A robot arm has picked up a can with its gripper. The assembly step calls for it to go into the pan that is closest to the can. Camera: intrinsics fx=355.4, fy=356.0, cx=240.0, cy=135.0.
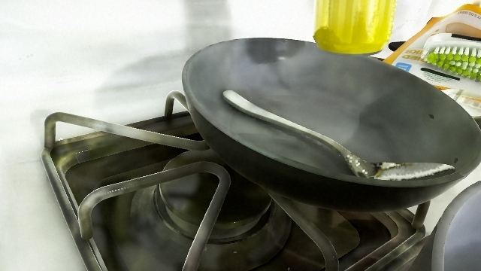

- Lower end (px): (349, 48)
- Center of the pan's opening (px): (327, 88)
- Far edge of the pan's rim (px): (341, 48)
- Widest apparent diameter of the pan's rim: 299 px
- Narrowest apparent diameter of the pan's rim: 122 px
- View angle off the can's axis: 75 degrees
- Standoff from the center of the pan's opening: 21.7 mm
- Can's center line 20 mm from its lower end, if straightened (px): (357, 21)
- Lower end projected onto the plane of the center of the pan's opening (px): (340, 74)

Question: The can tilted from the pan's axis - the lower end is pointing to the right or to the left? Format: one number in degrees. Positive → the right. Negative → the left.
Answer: 11

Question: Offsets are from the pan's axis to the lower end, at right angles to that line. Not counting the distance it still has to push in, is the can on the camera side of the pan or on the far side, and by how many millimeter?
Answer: On the far side, 33.6 mm.

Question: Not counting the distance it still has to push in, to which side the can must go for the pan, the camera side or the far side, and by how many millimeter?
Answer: To the camera side, 33.6 mm.
